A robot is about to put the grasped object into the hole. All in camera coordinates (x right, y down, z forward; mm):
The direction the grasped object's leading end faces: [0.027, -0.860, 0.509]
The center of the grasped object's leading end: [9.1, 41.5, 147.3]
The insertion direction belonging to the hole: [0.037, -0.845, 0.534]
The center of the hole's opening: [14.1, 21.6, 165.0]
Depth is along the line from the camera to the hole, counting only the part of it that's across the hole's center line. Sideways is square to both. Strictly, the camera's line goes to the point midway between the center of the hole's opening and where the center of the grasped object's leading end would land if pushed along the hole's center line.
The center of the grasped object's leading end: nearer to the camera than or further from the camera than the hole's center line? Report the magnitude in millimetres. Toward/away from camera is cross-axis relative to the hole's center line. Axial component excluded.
Nearer, 4.6 mm
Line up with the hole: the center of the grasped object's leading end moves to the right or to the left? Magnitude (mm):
Right, 3.8 mm
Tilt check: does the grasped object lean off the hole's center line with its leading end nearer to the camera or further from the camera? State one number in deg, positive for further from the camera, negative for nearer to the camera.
-2
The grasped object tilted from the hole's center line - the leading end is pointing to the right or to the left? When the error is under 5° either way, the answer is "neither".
neither
